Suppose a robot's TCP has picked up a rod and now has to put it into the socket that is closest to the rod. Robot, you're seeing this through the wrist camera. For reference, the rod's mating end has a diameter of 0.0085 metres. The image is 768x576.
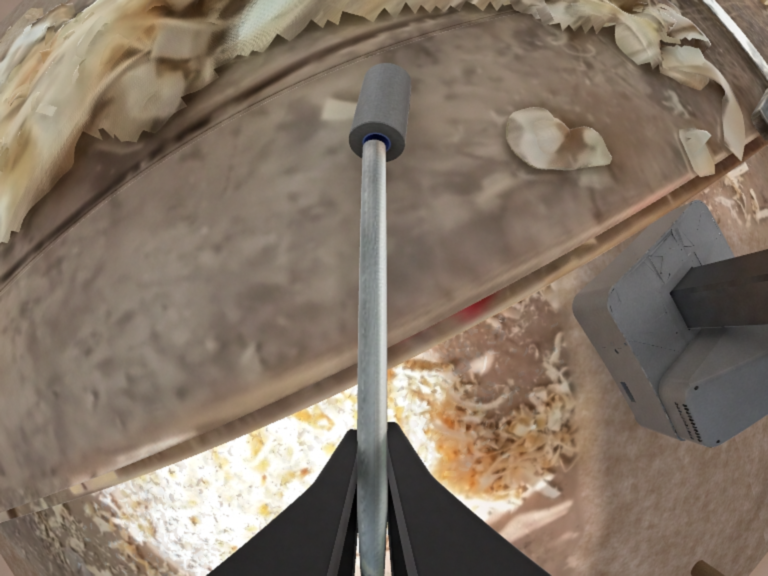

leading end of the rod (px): (374, 145)
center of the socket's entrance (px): (376, 143)
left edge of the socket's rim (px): (363, 141)
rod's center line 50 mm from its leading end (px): (372, 268)
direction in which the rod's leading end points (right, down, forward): [0.00, -0.93, 0.37]
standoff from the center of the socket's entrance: 0.0017 m
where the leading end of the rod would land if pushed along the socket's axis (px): (374, 142)
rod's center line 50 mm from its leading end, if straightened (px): (354, 263)
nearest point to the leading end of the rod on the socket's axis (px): (376, 146)
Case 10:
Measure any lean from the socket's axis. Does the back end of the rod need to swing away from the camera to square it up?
No
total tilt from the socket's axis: 7°
